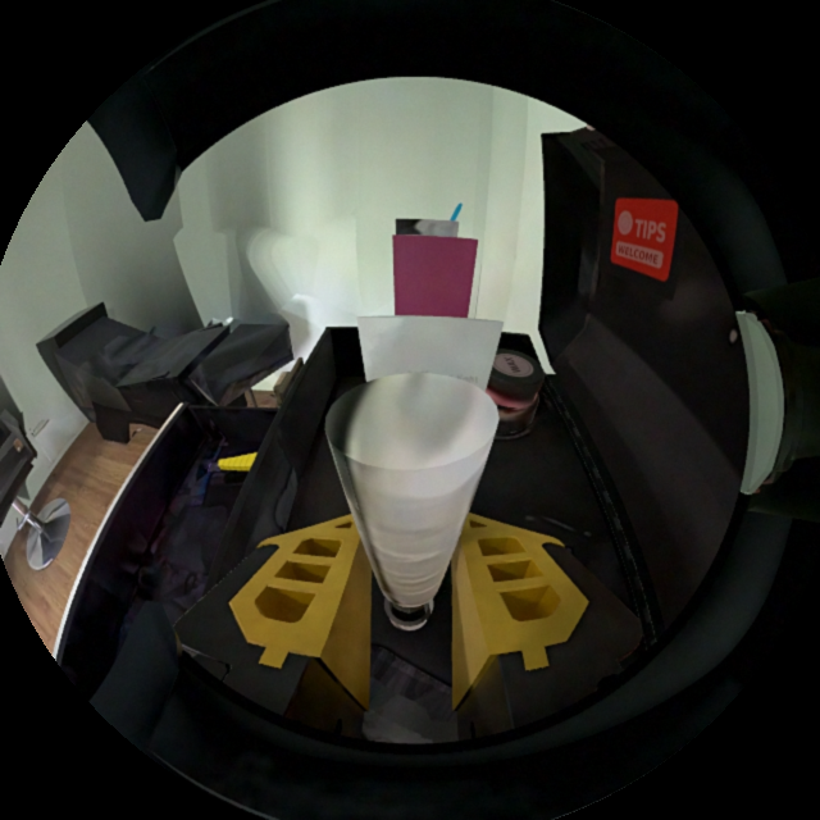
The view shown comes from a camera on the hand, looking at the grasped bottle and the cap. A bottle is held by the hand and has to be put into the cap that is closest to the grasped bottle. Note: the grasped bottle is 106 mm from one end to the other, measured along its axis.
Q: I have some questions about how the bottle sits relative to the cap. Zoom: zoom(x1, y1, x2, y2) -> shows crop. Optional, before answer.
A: zoom(330, 530, 460, 660)
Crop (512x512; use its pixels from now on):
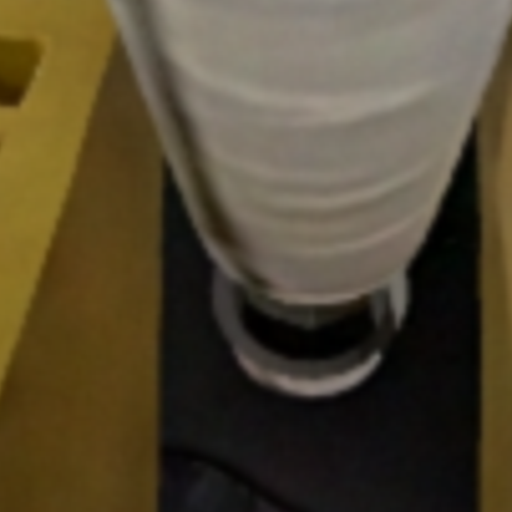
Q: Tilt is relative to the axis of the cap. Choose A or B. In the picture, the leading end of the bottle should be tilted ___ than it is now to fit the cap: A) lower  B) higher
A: B
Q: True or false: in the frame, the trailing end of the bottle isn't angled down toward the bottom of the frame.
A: True
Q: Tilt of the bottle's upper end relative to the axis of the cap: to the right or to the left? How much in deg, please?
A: 0°
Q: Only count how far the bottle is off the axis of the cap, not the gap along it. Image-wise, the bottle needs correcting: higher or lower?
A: Lower
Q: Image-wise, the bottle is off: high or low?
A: High
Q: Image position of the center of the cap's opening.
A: (309, 290)
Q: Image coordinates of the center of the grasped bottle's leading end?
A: (309, 260)
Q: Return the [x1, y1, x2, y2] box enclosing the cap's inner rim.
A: [232, 221, 387, 360]
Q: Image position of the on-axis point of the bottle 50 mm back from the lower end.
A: (314, 81)
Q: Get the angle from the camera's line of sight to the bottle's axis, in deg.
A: 17°
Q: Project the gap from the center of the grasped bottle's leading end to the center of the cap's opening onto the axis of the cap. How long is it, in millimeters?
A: Can't tell exactly when looking along the axis: about 0 to 15 mm. A look from the side would settle it.
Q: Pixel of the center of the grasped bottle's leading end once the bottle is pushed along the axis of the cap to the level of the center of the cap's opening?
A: (308, 276)
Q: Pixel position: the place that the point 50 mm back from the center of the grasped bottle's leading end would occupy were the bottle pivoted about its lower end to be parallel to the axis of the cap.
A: (319, 107)
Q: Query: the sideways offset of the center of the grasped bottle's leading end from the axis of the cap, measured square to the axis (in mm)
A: 1.8 mm
